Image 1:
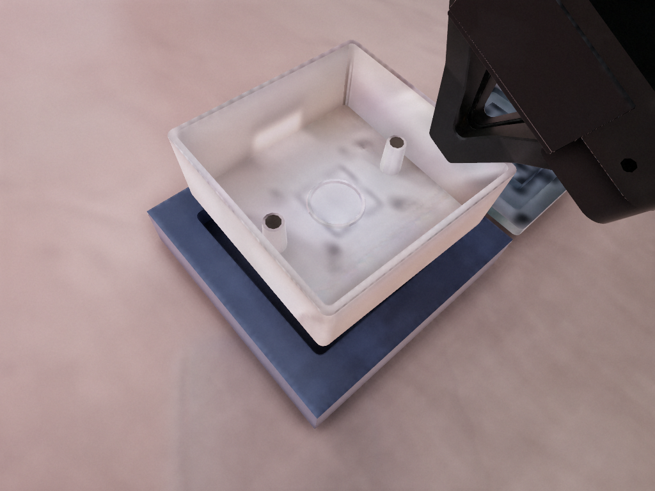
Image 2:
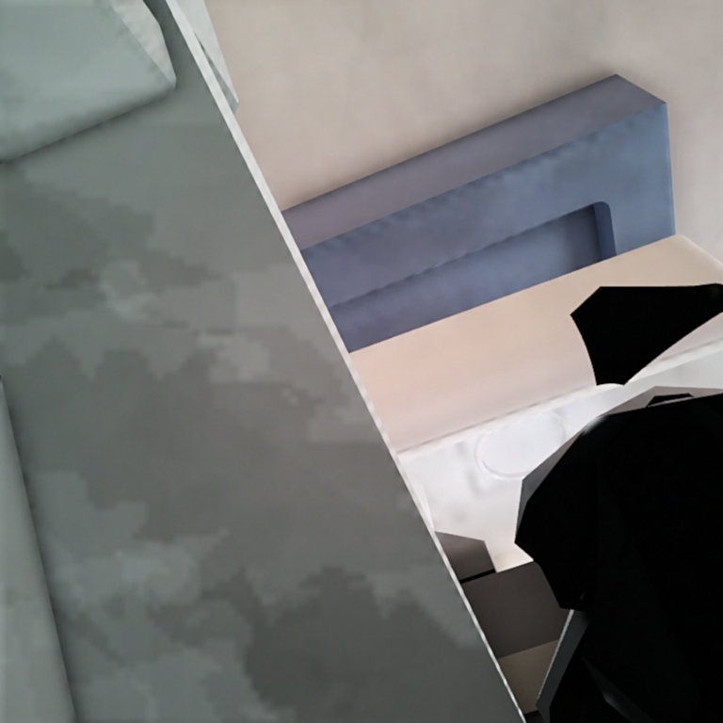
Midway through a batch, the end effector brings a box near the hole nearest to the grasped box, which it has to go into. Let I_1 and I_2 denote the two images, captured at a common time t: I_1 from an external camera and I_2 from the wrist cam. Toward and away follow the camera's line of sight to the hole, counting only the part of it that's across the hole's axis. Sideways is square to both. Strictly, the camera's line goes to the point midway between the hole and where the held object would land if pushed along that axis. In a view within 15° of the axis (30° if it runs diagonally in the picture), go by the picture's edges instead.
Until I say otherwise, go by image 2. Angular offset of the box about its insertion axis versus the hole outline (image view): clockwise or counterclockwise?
clockwise
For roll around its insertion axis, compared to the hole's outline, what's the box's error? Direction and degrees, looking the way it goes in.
Clockwise 2°
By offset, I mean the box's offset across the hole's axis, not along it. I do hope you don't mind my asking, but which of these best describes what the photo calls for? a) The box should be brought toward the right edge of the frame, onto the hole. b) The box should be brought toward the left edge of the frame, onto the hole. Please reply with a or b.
b
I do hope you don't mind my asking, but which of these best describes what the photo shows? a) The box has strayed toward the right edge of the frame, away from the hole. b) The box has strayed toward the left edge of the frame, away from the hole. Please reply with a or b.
a
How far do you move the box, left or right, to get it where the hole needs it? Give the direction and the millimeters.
5 mm left
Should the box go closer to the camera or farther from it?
Farther
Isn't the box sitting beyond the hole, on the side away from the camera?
No
